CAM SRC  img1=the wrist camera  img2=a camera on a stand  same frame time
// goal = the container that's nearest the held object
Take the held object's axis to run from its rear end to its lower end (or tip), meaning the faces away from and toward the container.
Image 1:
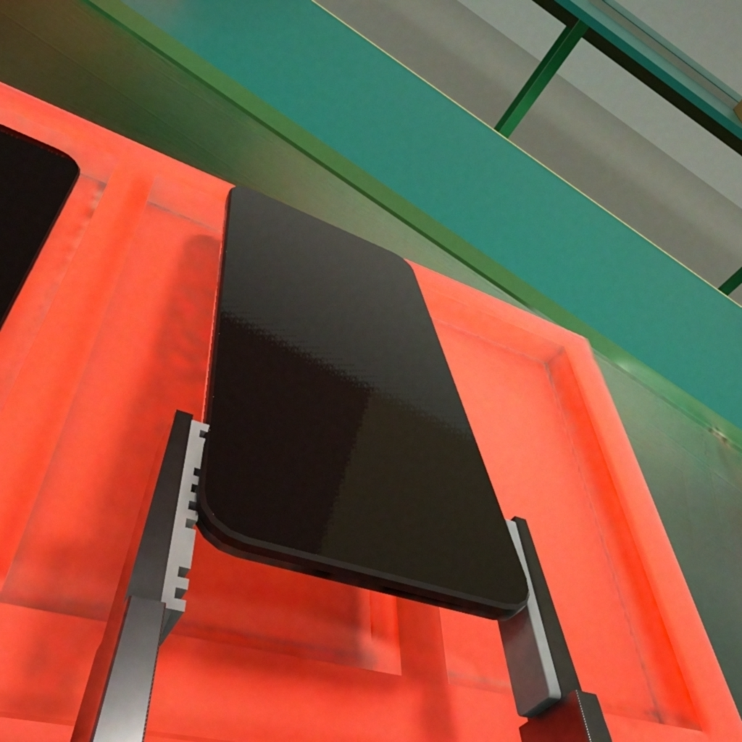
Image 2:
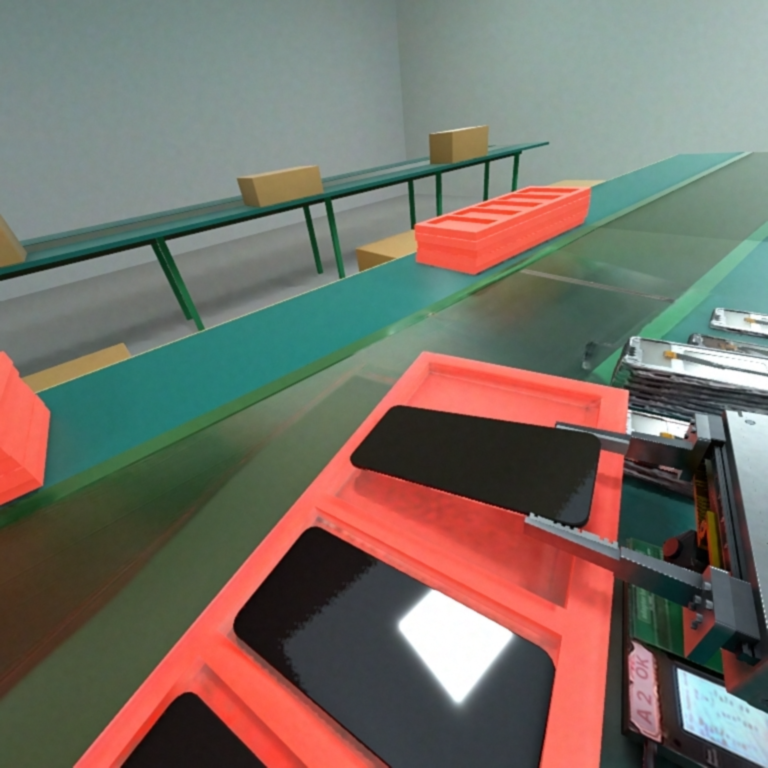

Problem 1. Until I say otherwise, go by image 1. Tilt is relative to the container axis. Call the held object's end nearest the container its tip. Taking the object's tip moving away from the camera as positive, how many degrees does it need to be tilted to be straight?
8°

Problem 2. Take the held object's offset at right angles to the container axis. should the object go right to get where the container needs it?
no

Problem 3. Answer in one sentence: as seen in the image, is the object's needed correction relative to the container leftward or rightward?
Its needed correction is leftward.

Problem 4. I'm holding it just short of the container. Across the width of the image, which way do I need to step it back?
To the left.
